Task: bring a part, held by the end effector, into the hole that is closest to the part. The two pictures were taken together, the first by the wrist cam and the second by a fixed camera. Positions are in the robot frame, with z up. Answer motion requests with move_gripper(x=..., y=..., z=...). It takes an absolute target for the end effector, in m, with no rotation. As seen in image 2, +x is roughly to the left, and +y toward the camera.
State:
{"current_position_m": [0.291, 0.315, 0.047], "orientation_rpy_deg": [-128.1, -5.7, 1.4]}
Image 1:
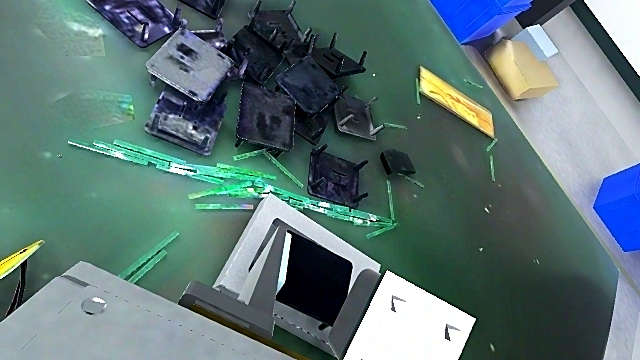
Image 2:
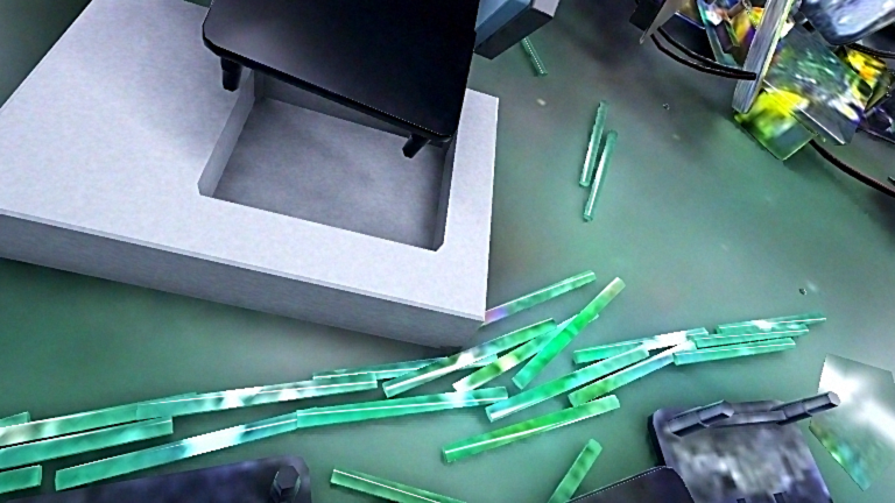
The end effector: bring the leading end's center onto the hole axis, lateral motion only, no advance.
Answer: move_gripper(x=0.286, y=0.331, z=0.047)

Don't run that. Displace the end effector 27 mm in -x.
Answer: move_gripper(x=0.264, y=0.315, z=0.047)
